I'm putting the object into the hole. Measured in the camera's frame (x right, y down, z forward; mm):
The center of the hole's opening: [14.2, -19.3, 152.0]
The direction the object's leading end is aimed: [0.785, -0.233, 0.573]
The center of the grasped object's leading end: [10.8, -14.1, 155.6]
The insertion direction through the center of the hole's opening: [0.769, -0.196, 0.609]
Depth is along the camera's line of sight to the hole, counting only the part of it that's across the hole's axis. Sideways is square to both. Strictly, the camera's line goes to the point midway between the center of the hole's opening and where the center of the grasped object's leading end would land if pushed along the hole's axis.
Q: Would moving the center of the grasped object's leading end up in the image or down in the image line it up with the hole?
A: up

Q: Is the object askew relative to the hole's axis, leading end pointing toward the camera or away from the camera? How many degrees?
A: 2.3° toward

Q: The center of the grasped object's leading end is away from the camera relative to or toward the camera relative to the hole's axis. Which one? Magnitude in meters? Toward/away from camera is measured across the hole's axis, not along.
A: 0.005 m away

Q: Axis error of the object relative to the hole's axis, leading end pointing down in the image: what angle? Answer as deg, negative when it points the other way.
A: -2.1
